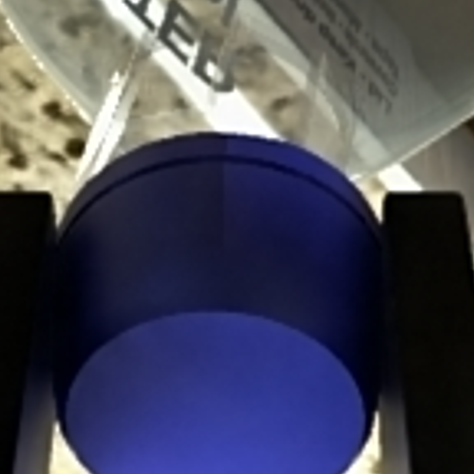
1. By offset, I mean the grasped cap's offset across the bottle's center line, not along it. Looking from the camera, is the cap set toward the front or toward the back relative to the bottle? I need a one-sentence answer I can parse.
It is set toward the back.

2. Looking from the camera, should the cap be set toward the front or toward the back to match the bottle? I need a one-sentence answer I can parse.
It should be set toward the front.

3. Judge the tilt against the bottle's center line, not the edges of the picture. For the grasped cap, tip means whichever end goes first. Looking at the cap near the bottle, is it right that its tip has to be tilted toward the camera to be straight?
Yes

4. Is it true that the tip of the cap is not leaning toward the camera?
Yes

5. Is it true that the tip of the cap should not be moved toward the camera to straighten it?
No

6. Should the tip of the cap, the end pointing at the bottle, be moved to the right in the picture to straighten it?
Yes

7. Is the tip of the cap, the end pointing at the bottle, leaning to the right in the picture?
No

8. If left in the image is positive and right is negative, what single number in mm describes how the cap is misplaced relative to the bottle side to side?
-3 mm

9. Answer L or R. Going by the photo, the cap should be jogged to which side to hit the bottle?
L
